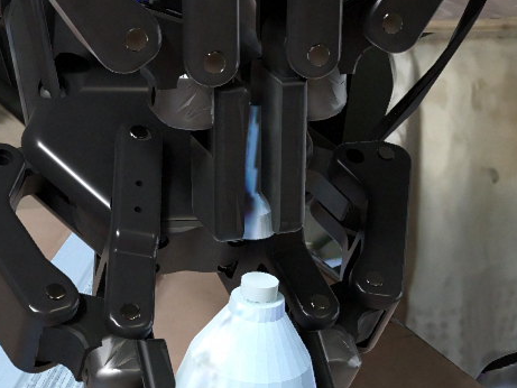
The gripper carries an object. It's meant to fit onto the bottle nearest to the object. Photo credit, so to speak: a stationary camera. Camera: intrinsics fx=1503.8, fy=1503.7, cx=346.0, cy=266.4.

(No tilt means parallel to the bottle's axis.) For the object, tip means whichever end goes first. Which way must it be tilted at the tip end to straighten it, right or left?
left
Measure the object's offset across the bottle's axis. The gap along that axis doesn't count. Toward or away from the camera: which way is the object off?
Away from the camera
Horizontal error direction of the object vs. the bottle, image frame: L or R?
L
